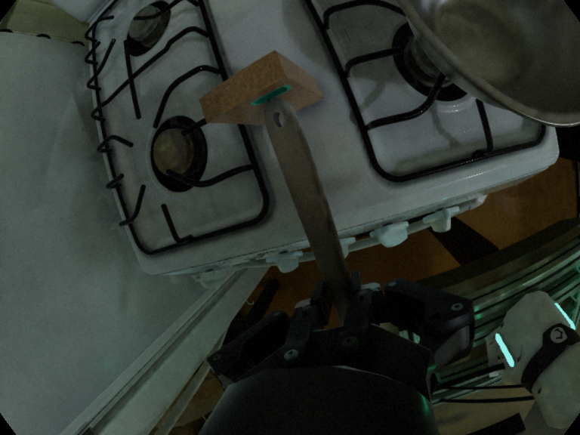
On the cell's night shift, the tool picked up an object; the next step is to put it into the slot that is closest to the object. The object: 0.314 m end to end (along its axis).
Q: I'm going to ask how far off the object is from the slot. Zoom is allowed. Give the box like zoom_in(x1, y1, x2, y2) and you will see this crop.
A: zoom_in(220, 40, 380, 200)
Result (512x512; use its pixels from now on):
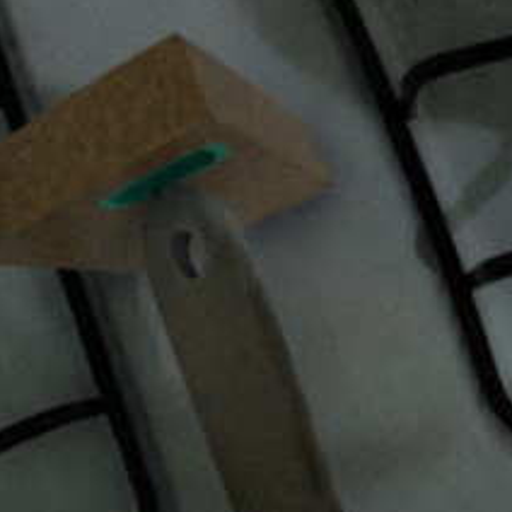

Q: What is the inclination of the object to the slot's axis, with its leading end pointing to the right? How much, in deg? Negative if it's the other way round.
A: 0

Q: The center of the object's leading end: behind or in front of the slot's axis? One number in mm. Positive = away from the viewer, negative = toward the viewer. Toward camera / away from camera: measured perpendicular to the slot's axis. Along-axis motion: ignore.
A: 5.0

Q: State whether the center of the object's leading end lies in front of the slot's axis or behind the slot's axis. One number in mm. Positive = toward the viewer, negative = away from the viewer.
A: -5.0

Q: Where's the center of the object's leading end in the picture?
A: x=170, y=189

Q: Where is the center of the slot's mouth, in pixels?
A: x=163, y=178

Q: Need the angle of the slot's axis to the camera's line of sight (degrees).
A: 71°

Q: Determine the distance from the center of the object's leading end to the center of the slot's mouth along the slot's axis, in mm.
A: 1.3 mm

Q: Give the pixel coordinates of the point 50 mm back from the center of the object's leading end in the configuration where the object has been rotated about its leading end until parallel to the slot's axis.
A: x=250, y=400

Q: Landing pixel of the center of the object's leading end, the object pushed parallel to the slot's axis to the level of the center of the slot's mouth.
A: x=168, y=184
